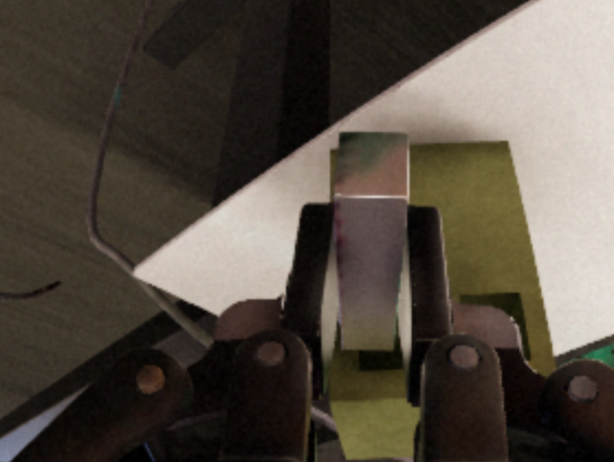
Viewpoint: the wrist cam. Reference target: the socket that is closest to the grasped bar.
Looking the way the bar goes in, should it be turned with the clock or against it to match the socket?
Against it

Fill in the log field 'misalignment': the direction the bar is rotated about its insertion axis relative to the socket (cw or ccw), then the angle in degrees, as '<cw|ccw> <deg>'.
cw 4

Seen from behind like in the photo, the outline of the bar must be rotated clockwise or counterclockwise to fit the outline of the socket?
counterclockwise

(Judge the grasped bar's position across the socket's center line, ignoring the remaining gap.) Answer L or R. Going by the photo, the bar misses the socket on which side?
L

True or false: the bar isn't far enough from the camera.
False

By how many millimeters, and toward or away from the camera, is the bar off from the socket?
1.9 mm away from the camera.

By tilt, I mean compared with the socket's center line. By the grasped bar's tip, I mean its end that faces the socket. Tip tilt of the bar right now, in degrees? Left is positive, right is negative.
+3°

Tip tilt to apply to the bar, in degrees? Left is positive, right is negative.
-3°
